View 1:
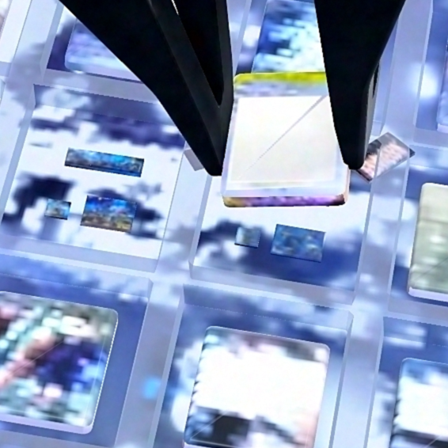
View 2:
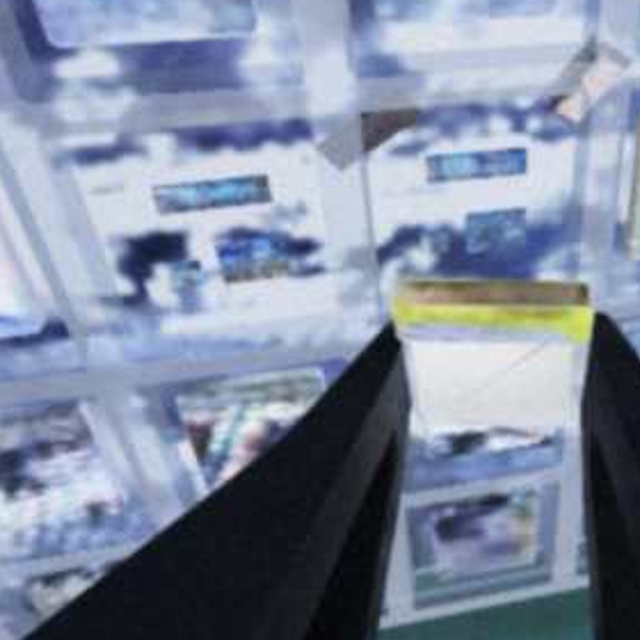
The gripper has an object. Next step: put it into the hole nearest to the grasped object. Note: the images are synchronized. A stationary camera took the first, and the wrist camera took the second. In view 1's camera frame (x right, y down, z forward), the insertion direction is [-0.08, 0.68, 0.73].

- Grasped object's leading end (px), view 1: (291, 145)
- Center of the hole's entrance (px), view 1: (287, 200)
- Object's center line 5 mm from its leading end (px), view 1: (288, 131)
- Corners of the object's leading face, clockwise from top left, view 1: (237, 86), (358, 83), (347, 207), (222, 209)
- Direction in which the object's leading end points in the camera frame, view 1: [0.15, 0.57, 0.81]
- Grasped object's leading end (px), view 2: (497, 342)
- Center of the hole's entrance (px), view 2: (478, 220)
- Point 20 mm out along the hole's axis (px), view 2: (498, 310)
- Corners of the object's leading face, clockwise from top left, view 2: (394, 275), (592, 277), (582, 397), (420, 394)
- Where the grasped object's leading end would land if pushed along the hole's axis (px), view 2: (476, 243)
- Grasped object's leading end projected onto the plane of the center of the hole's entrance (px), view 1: (282, 216)
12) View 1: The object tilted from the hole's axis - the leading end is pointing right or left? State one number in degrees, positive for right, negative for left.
13
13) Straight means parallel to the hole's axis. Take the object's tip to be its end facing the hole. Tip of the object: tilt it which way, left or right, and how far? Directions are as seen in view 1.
13° to the left
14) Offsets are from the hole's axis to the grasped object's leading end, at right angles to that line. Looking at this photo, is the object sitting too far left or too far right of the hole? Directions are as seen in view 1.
It's sitting too far left.
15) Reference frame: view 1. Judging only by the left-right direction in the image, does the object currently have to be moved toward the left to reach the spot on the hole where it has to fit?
No
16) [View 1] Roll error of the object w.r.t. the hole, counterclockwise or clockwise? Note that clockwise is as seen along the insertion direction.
Counterclockwise
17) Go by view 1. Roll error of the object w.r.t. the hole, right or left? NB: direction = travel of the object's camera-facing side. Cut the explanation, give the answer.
Right
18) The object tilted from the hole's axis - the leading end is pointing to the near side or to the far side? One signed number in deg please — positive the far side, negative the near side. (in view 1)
9
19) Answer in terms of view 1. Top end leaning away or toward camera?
toward
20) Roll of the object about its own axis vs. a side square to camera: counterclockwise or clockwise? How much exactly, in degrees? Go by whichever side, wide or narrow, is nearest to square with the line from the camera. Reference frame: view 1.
16° clockwise
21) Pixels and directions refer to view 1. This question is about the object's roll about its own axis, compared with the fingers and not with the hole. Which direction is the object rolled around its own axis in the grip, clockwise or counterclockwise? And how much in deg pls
3° counterclockwise
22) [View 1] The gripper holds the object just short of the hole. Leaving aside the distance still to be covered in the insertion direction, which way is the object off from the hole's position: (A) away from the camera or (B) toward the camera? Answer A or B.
B
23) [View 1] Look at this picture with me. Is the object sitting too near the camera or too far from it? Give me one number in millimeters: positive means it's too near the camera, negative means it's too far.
+4.9 mm
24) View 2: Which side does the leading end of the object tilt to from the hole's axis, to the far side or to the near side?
Near side
